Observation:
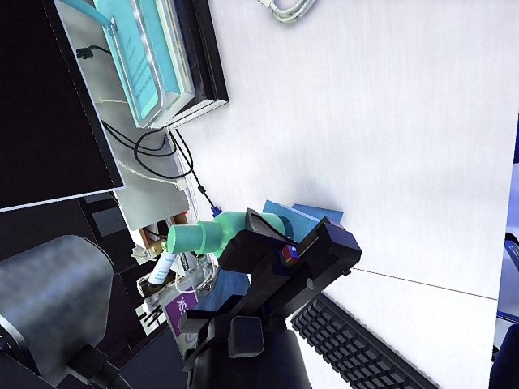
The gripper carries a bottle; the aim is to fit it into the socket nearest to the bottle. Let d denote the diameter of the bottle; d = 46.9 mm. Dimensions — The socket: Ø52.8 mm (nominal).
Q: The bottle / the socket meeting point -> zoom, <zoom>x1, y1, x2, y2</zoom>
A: <zoom>110, 120, 330, 340</zoom>
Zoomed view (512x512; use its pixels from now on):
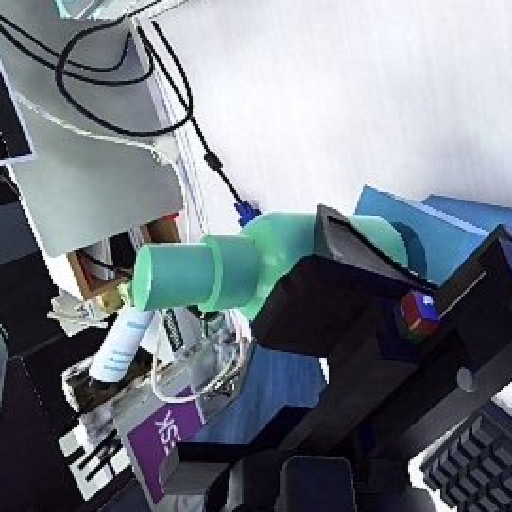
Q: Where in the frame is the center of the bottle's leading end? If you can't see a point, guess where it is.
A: (373, 260)
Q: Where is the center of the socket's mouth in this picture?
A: (389, 268)
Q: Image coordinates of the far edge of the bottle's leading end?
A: (344, 256)
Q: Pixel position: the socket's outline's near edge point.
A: (426, 274)
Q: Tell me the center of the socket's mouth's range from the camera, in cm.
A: 20.4 cm
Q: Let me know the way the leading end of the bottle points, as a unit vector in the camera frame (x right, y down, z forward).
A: [0.72, 0.12, 0.68]
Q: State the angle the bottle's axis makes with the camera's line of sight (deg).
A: 42
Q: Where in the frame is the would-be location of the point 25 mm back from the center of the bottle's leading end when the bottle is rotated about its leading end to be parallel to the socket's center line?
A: (336, 253)
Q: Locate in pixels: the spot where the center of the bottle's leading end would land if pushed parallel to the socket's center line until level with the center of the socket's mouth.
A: (389, 262)
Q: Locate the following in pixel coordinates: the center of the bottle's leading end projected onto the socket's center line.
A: (373, 266)
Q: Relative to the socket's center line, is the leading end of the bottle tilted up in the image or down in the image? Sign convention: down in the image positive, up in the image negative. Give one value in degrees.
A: -9
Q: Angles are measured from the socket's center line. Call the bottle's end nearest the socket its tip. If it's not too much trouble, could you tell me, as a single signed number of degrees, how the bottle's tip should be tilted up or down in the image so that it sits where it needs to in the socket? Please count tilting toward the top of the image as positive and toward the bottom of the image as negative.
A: -9°
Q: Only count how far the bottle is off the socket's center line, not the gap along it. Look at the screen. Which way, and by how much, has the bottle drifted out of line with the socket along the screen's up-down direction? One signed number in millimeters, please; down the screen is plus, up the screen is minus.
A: -3 mm
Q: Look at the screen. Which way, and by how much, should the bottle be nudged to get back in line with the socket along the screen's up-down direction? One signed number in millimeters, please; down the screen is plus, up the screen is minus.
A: +3 mm
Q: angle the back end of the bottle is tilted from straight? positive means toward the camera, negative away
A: +7°
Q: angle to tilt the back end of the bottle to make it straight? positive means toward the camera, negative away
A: -7°
